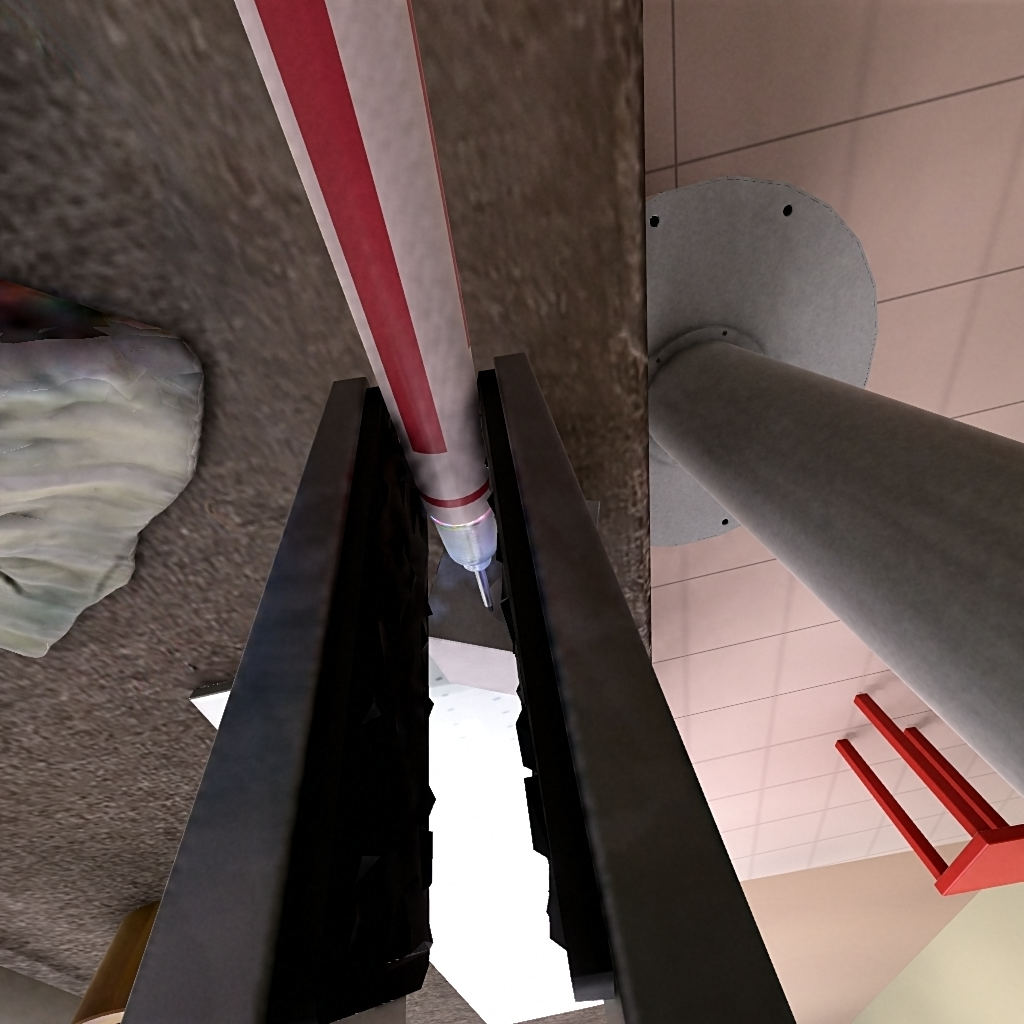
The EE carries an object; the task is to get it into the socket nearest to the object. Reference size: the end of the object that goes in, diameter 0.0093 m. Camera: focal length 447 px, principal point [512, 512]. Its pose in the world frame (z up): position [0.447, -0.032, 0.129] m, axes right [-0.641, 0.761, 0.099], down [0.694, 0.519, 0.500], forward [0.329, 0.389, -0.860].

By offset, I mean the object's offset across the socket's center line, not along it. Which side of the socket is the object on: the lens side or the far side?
the lens side

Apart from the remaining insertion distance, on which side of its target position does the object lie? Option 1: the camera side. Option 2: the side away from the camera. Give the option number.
1

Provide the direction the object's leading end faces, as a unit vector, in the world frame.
[0.63, 0.69, -0.34]

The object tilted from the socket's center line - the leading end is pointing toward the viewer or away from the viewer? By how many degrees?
Toward, 6°

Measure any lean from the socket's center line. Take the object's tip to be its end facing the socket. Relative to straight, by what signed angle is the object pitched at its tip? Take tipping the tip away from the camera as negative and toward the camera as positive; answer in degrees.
+6°

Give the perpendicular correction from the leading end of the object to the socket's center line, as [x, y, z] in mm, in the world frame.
[-5.2, 2.6, -3.6]

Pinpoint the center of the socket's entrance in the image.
[515, 598]

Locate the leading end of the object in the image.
[490, 610]

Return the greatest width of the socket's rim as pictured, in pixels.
55 px

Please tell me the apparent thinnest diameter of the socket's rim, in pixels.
52 px

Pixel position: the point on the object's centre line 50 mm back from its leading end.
[439, 423]

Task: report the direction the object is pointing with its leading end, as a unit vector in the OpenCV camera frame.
[0.09, 0.63, 0.77]

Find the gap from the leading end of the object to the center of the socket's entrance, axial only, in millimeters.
5.4 mm

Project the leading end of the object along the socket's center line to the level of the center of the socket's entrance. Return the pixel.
[492, 619]

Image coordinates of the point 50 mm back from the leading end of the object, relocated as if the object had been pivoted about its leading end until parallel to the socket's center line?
[453, 454]
